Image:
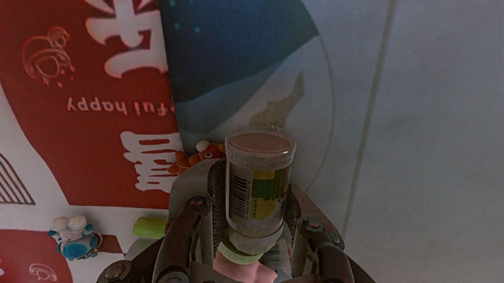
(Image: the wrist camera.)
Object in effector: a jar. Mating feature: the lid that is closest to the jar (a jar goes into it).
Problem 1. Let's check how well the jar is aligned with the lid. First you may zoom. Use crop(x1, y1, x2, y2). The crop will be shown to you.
crop(160, 63, 380, 283)
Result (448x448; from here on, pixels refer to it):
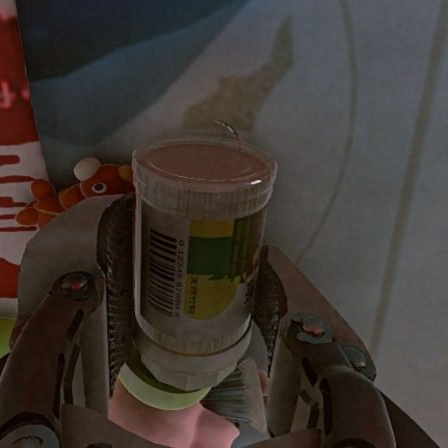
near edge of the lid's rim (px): (153, 380)
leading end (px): (189, 342)
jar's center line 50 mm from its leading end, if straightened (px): (235, 233)
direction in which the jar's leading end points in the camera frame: [-0.06, 0.93, 0.35]
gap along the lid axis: 6.6 mm
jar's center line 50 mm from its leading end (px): (199, 225)
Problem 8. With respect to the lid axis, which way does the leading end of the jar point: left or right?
right
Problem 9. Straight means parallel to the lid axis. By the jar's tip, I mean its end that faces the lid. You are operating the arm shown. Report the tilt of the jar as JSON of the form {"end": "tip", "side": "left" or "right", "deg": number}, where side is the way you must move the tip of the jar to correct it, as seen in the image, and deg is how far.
{"end": "tip", "side": "left", "deg": 13}
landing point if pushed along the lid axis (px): (184, 355)
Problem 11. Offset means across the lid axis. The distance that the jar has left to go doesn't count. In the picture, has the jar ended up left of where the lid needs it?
No
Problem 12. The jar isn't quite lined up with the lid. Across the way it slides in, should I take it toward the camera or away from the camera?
away
